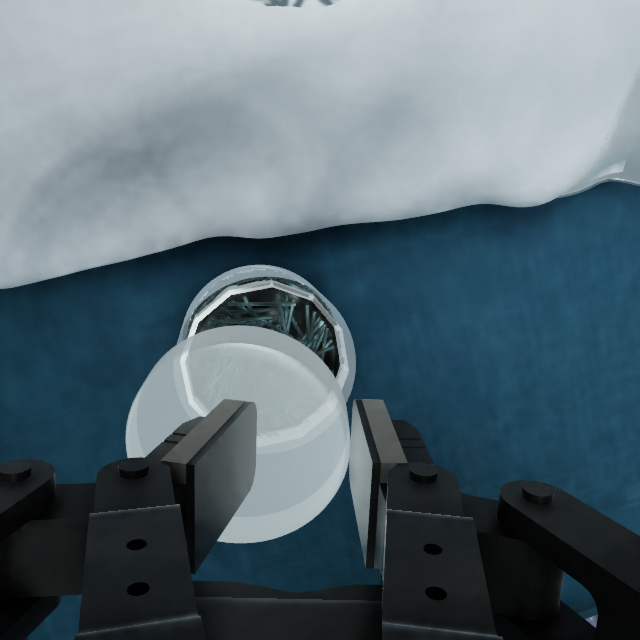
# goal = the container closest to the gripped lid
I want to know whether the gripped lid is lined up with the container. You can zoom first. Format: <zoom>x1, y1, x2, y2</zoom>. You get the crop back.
<zoom>0, 210, 380, 590</zoom>
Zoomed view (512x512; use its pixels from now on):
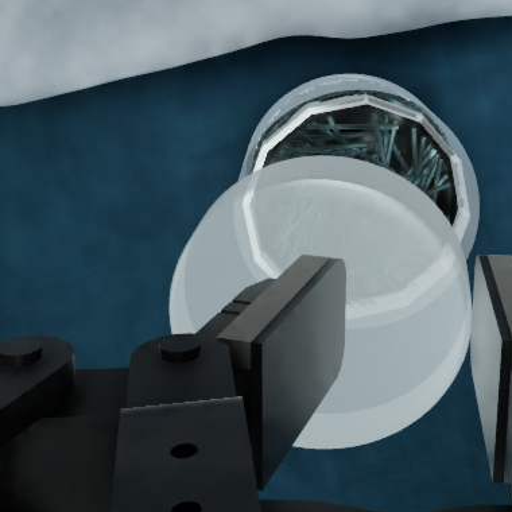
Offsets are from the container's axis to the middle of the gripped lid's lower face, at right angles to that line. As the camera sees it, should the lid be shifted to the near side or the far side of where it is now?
the near side
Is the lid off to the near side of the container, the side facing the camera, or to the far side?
far
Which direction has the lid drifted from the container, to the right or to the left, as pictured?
It has drifted to the left.
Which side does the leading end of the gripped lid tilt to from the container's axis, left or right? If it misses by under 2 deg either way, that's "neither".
right
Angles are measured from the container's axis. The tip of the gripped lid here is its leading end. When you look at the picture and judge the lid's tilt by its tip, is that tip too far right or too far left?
The tip is too far right.
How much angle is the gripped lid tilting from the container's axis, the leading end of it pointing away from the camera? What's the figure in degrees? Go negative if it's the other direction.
-6
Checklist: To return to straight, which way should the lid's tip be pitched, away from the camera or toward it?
The tip should be pitched 6° away from the camera.
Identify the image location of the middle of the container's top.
(358, 210)
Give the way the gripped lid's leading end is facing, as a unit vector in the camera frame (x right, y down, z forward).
[-0.02, -0.30, 0.96]
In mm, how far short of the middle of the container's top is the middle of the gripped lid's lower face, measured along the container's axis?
Hard to tell from nearly end-on: about 9 to 29 mm. A look from the side would settle it.
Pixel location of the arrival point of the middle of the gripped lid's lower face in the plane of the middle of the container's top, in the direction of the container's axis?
(324, 260)
